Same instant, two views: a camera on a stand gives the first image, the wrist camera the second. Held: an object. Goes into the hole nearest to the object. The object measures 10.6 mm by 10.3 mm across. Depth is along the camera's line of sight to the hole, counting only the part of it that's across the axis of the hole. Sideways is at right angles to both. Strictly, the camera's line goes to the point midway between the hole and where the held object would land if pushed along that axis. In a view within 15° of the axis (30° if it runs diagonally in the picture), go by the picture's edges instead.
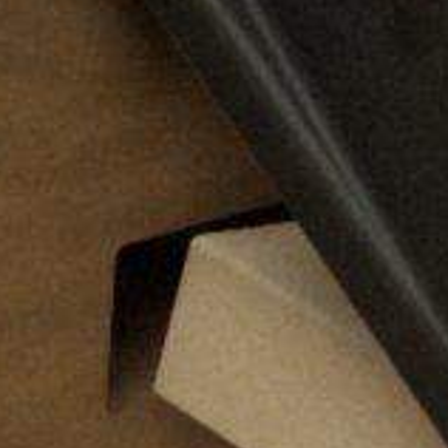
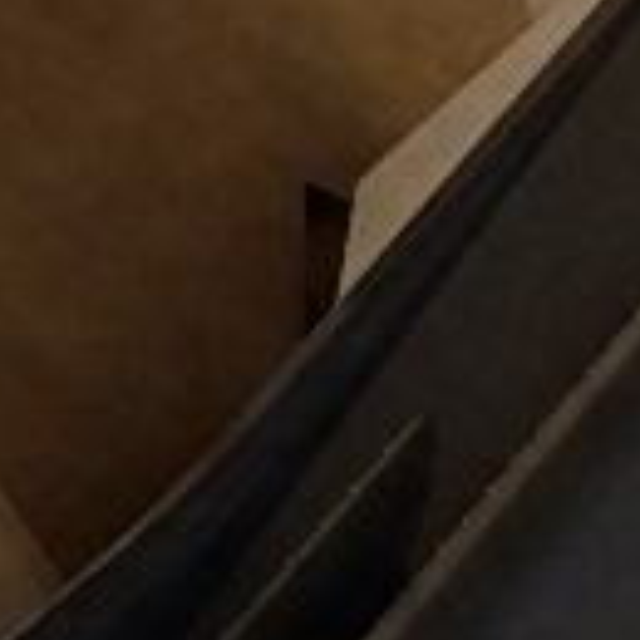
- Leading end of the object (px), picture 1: (248, 298)
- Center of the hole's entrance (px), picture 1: (206, 302)
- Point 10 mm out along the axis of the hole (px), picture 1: (339, 385)
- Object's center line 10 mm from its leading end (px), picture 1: (381, 382)
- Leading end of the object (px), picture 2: (438, 328)
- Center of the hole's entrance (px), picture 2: (415, 338)
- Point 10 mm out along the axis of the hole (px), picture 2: (571, 203)
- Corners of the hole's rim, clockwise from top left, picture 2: (304, 177), (515, 289), (528, 502), (302, 393)
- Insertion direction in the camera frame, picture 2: [-0.67, 0.59, 0.44]
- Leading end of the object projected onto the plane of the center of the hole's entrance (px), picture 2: (403, 357)
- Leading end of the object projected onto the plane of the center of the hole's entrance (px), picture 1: (218, 280)

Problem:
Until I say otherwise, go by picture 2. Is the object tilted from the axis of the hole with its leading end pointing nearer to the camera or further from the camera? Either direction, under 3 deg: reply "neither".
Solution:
neither

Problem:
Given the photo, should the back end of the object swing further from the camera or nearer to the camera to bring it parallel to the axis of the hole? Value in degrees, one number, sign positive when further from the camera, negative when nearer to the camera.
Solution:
-1

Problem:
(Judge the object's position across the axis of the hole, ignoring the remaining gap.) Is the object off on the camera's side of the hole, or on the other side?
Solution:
the camera's side

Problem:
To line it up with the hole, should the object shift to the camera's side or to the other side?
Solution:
the other side

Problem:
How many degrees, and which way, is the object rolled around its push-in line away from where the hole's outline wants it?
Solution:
8° clockwise.

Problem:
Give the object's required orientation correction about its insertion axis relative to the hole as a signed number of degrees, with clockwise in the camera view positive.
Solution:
-8°
